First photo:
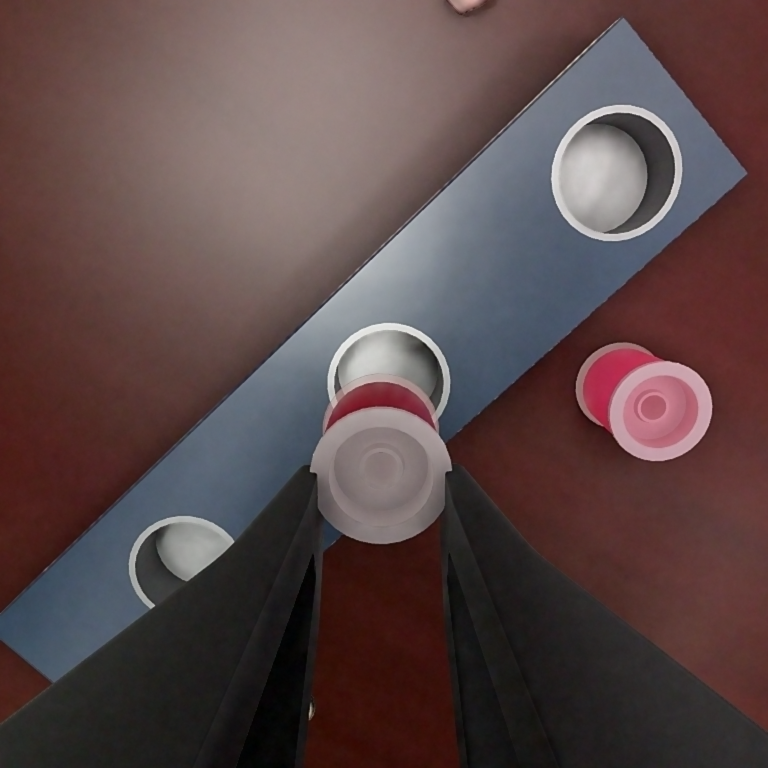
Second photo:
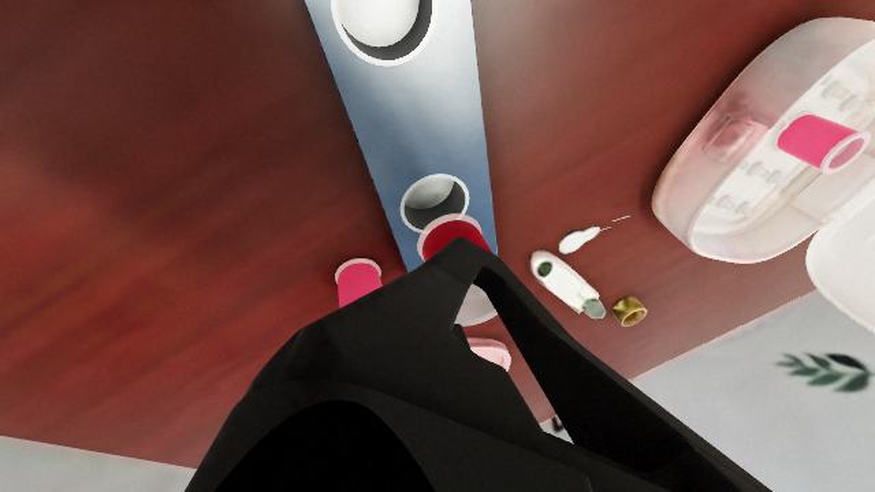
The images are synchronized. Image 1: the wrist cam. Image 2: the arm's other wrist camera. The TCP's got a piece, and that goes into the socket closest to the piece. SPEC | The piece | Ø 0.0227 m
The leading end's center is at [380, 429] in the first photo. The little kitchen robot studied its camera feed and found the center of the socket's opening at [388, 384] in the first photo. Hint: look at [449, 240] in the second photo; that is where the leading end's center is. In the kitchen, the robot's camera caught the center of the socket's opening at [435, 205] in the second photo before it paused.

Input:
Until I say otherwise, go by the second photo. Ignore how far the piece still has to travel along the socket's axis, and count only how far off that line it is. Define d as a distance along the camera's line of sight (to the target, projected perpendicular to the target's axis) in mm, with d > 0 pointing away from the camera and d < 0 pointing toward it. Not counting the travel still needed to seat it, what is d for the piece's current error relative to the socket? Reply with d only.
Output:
-3.9
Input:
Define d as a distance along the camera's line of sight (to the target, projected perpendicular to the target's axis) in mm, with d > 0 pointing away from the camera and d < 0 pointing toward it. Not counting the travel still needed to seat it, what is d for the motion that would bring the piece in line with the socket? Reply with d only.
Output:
3.9
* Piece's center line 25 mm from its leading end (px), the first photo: [381, 472]
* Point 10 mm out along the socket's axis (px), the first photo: [389, 394]
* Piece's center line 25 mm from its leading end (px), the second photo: [474, 294]
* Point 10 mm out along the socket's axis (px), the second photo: [442, 220]
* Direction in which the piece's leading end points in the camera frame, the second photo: [-0.27, -0.65, 0.72]
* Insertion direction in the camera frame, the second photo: [-0.27, -0.65, 0.71]
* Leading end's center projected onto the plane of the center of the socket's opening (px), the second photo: [430, 199]
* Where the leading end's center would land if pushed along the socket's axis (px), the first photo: [380, 398]
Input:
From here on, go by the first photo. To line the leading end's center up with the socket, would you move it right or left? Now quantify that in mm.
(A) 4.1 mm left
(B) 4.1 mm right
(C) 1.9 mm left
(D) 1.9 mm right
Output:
D
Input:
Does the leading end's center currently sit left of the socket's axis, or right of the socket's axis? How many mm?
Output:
Left, 1.9 mm
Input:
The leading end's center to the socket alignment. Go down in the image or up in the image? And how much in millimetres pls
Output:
Up, 3.5 mm
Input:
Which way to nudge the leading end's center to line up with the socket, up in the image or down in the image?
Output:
Up
